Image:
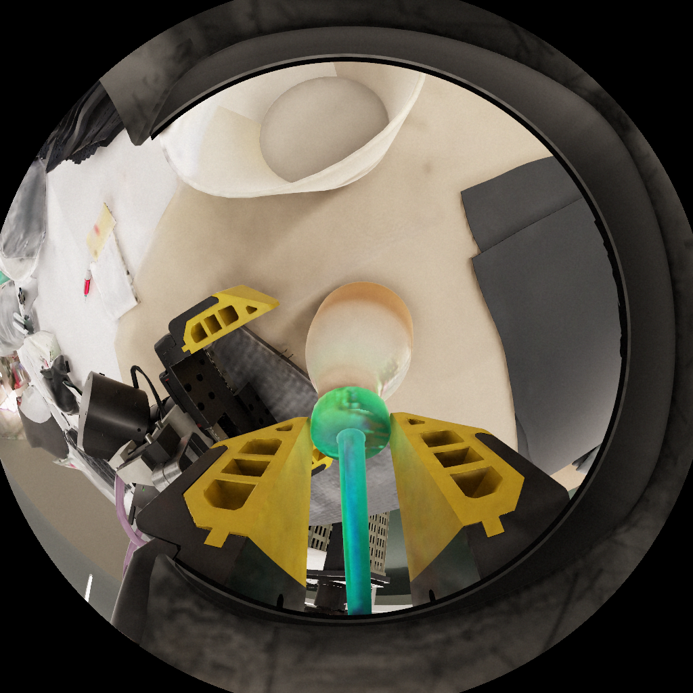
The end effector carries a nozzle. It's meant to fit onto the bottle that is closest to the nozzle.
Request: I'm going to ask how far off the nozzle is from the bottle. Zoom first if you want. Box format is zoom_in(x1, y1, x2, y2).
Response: zoom_in(170, 340, 460, 630)
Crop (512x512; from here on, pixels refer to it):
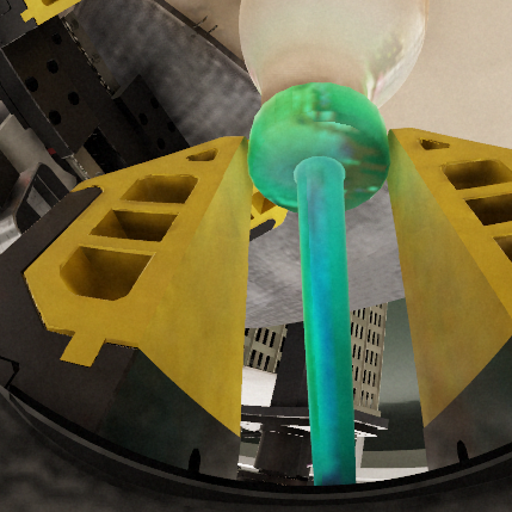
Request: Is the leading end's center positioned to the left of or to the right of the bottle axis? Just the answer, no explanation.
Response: right
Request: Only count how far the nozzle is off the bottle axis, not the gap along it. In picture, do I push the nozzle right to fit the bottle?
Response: No
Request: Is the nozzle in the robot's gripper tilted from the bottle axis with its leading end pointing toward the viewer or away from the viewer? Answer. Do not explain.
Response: away
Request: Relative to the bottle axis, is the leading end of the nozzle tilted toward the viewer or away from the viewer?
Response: away
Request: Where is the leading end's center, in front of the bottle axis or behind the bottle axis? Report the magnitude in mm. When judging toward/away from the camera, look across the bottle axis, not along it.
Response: 1.3 mm behind
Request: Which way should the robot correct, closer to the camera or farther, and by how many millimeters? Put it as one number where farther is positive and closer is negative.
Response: -1.3 mm
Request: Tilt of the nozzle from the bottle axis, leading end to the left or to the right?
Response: left
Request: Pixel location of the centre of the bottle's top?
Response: [308, 116]
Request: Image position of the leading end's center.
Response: [318, 136]
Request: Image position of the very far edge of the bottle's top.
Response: [301, 149]
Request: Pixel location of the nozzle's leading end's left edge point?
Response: [251, 127]
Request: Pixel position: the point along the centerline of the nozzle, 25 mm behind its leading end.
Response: [320, 217]
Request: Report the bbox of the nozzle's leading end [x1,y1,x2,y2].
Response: [251, 80, 385, 183]
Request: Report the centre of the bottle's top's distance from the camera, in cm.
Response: 10.9 cm
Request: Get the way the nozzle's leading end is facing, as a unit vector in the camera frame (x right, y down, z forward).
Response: [0.00, -0.40, 0.92]
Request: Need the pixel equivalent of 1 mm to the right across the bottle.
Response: 4.1
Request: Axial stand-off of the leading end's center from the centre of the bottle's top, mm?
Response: 5.0 mm
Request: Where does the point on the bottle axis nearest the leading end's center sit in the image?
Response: [305, 129]
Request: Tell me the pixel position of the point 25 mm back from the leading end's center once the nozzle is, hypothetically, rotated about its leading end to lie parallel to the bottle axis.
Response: [299, 222]
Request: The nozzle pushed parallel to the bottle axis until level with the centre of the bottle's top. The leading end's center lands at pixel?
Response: [321, 122]
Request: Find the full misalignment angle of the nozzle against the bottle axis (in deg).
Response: 10
